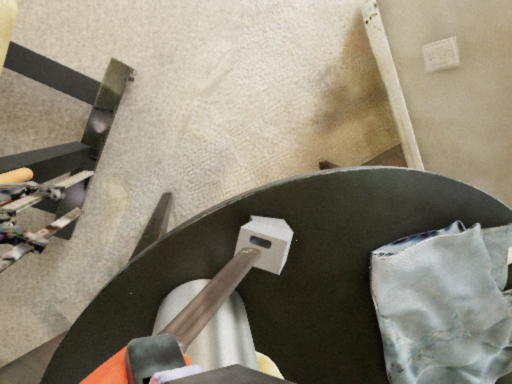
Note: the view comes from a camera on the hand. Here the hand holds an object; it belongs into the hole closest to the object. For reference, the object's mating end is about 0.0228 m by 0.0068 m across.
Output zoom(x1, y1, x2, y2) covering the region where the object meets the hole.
zoom(200, 200, 300, 300)
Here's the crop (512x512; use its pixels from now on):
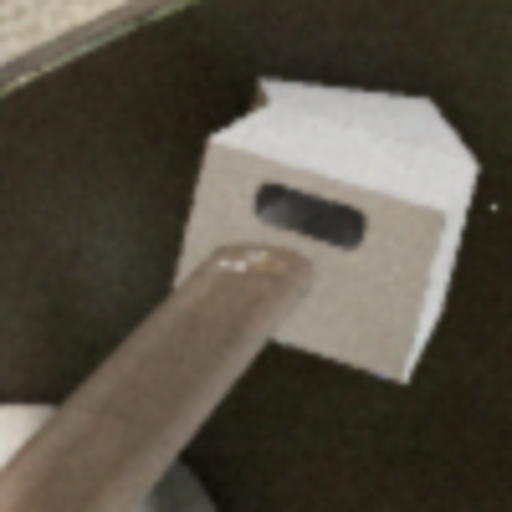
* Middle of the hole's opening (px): (309, 215)
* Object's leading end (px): (274, 257)
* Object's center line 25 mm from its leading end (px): (242, 292)
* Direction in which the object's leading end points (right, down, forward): [0.25, -0.07, 0.97]
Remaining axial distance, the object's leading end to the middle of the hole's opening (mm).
Unclear from this far: about 0 to 10 mm. A closer look would help.
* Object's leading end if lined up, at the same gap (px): (307, 217)
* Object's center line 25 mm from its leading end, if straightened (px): (240, 290)
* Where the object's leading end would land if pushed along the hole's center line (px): (277, 255)
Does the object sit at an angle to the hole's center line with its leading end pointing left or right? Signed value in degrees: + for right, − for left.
-1
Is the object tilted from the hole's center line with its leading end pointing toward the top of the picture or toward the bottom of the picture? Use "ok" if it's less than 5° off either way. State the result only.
ok
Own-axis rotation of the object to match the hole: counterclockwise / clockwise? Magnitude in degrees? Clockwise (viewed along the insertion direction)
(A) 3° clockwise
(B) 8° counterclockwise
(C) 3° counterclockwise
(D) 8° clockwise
D
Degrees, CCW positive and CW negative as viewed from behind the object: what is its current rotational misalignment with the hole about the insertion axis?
8°
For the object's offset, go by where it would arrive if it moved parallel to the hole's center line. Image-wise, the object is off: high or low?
Low
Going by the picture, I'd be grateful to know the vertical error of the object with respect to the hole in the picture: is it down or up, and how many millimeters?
Down, 9 mm
